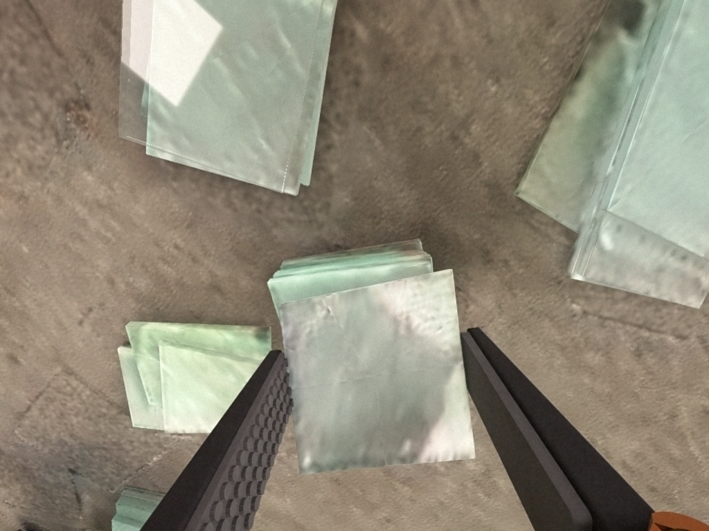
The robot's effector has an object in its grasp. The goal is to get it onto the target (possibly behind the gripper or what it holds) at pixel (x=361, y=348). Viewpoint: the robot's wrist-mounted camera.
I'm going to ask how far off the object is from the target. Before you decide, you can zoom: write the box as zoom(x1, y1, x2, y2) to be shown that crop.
zoom(200, 191, 540, 531)
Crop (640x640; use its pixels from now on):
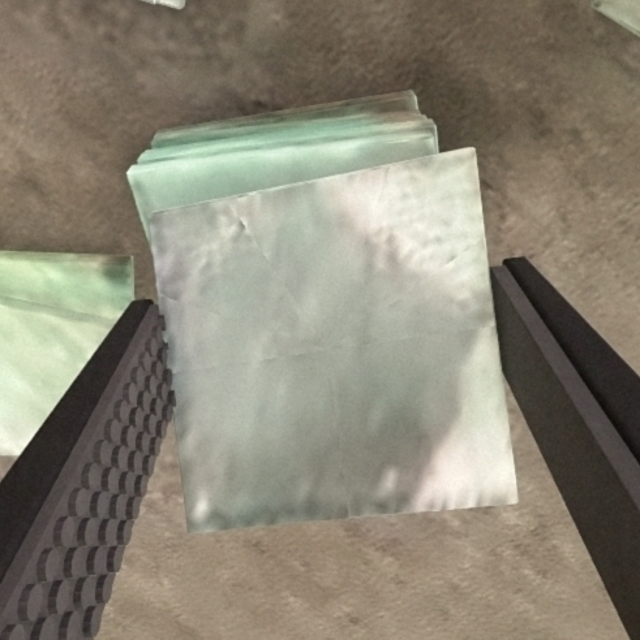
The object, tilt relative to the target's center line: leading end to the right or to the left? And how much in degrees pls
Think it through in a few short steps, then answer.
Leading end at (328, 339)
10 mm back along its center line: (327, 358)
If it were straight, that would be at (330, 377)
The difference has a component of 2.5 px to the left
At about 5.53 px/mm, that's 2.5 / 5.53 = 0.5 mm
Its tail end leans asin(0.5 / 10) = 3° that way, so its leading end points to the right
Final answer: right, 3 deg
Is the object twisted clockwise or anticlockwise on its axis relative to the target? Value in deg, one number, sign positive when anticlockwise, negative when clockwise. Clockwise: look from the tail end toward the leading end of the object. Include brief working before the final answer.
Across its leading end, its midline runs from (170, 355) to (493, 322)
Matched to the target, that would run from (170, 357) to (492, 319)
So it's rolled about 1° clockwise
Final answer: -1
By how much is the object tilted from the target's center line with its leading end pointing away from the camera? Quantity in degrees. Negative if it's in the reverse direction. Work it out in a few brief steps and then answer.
Leading end at (328, 339)
10 mm back along its center line: (327, 358)
If it were straight, that would be at (330, 377)
The difference has a component of 15.7 px nearer to the camera
At about 4.34 px/mm, that's 15.7 / 4.34 = 3.6 mm
Its tail end leans asin(3.6 / 10) = 21° that way, so its leading end points further from the camera
Final answer: +21
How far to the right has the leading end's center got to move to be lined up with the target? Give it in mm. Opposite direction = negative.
-4.7
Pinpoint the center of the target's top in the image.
(304, 297)
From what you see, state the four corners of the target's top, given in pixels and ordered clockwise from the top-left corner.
(124, 173), (436, 128), (457, 402), (200, 429)
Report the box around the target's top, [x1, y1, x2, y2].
[124, 128, 457, 429]
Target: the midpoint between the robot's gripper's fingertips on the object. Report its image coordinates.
(329, 308)
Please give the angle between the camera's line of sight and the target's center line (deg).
37 deg
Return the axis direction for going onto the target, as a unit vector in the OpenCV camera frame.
[0.02, -0.36, 0.93]
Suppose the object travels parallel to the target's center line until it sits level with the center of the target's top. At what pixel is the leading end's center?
(325, 297)
